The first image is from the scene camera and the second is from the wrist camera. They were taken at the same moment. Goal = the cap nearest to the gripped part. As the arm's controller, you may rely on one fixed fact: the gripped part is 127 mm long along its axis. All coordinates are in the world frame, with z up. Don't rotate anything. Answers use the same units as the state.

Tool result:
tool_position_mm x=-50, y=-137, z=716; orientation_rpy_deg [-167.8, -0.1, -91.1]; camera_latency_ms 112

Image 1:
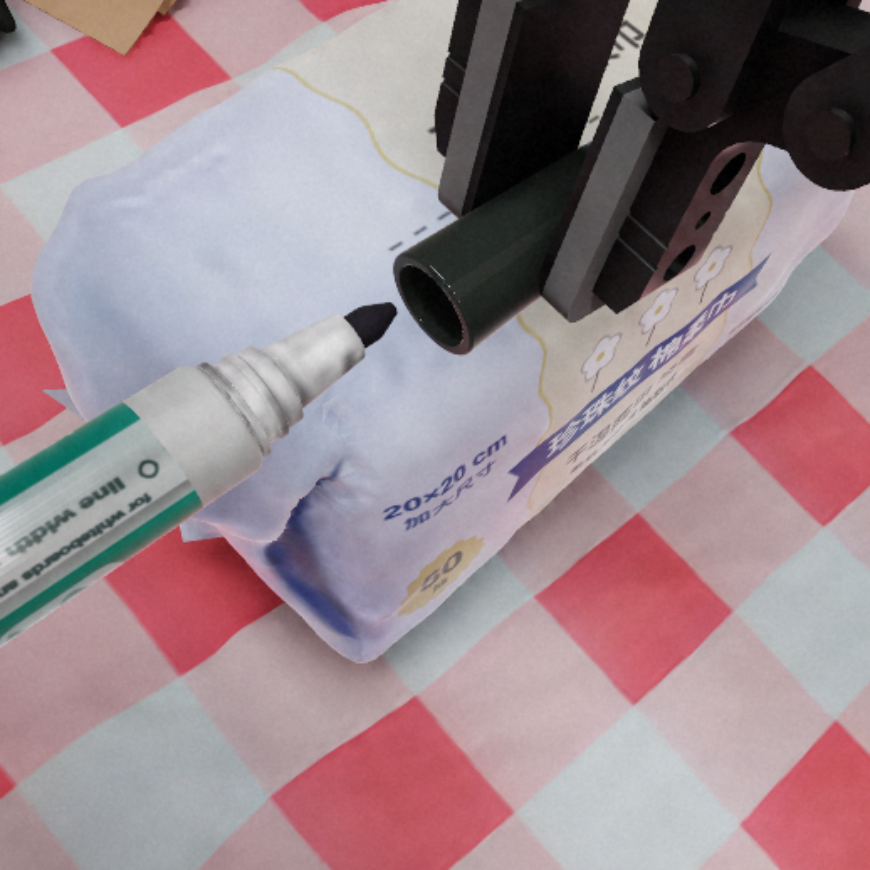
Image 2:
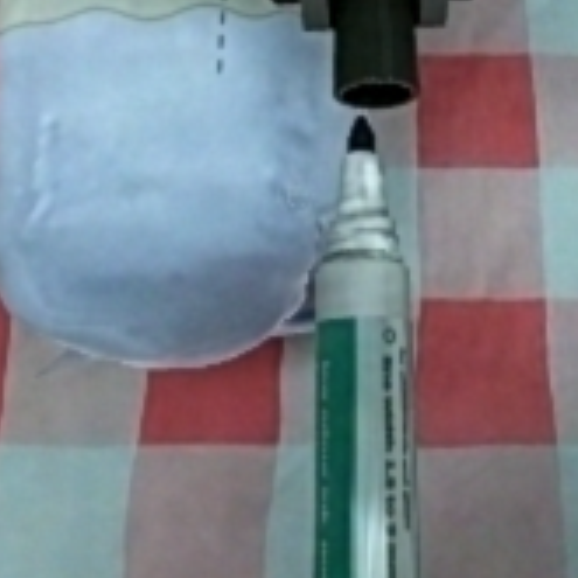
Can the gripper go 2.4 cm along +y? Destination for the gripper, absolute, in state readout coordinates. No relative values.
x=-50, y=-113, z=716
